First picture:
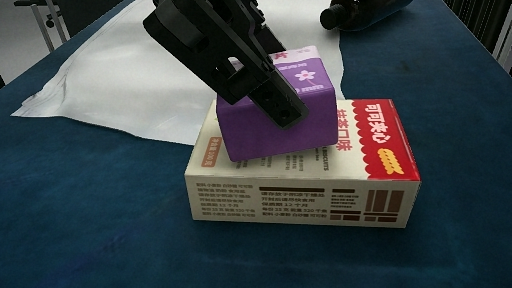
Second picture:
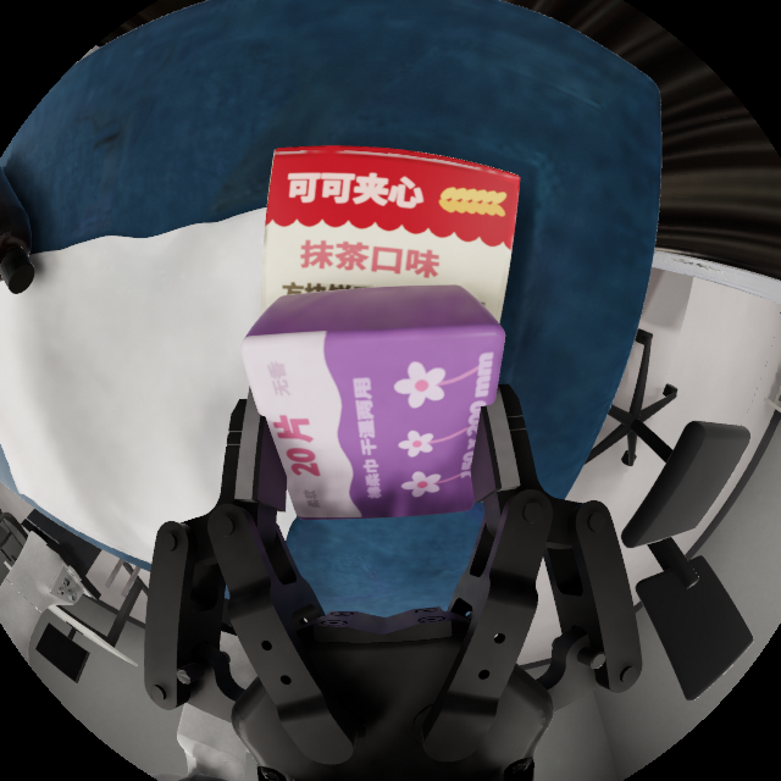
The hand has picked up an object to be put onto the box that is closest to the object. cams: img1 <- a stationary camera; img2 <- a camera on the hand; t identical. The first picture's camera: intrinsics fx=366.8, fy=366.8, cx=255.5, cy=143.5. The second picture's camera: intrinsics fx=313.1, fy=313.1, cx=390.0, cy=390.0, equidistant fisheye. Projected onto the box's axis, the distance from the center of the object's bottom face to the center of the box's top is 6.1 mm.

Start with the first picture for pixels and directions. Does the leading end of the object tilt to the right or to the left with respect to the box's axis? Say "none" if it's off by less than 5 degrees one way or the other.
Right
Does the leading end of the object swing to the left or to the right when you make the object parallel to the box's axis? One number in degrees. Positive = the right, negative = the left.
-7
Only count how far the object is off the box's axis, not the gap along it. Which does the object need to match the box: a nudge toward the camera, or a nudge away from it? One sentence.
It needs a nudge toward the camera.
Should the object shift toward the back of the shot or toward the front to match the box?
Toward the front
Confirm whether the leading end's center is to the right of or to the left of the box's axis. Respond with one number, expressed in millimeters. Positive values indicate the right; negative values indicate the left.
-16
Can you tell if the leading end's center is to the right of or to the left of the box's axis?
Left
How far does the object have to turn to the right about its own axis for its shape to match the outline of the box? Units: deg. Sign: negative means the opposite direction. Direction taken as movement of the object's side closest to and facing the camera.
-9
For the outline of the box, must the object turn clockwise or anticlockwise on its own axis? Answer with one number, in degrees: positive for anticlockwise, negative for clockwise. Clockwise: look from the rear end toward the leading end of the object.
-9
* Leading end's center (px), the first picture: (277, 125)
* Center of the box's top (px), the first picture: (298, 132)
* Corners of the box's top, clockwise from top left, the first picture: (212, 97), (392, 98), (423, 183), (181, 175)
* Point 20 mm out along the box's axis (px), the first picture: (299, 109)
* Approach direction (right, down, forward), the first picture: [0.06, 0.79, 0.60]
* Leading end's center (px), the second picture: (373, 378)
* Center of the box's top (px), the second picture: (378, 337)
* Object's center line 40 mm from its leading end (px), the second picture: (372, 447)
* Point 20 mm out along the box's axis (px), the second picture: (377, 352)
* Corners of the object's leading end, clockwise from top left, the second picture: (273, 295), (464, 284), (451, 442), (308, 449)
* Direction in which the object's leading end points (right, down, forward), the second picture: [-0.03, -0.54, 0.84]
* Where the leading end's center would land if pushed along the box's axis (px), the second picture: (374, 373)
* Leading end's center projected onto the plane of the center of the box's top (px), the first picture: (277, 132)
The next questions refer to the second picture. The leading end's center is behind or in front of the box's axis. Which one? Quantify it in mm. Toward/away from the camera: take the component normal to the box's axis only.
Behind, 16 mm
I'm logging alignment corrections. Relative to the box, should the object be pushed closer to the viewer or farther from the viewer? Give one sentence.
It should be pushed closer to the viewer.
